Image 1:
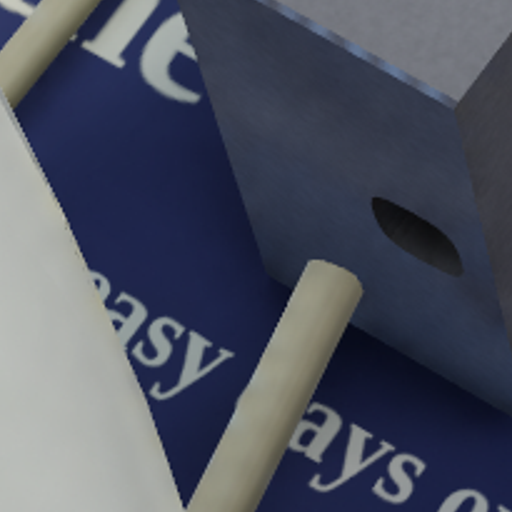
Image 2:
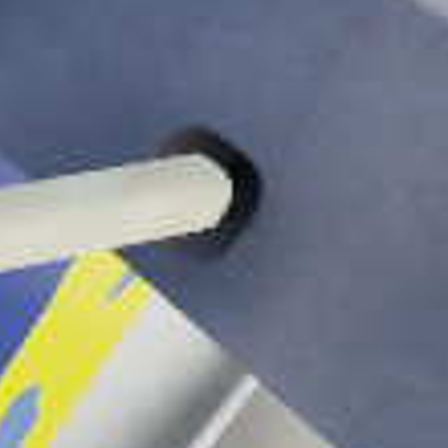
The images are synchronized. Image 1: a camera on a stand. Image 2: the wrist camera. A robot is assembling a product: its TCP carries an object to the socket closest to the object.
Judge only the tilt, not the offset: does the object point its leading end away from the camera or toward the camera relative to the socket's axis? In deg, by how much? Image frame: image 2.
9.9° toward
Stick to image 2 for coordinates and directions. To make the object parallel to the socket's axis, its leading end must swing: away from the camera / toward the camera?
Away
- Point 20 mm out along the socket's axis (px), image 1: [291, 404]
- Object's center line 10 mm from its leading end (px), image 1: [290, 369]
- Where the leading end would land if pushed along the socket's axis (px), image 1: [387, 208]
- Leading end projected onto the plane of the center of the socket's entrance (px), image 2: [244, 187]
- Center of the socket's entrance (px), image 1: [417, 237]
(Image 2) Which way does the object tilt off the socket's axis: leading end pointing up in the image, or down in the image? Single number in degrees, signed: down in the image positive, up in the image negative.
-3.4
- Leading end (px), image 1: [337, 273]
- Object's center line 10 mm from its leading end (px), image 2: [128, 204]
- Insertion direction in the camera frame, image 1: [0.56, -0.73, 0.39]
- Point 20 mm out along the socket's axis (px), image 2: [86, 203]
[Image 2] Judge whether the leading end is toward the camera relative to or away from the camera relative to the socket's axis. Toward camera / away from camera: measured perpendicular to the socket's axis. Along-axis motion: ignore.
Toward
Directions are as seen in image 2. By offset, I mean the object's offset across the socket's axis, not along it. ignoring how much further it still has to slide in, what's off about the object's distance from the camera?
it's too close
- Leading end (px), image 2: [202, 190]
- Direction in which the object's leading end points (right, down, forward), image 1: [0.41, -0.83, 0.37]
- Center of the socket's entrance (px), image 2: [198, 193]
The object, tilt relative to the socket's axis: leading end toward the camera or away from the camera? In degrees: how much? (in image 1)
1.0° toward
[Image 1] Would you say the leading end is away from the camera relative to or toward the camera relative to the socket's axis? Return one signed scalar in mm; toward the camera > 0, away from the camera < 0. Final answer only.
+1.5
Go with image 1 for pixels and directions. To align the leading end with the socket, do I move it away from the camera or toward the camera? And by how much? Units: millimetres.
1.5 mm away
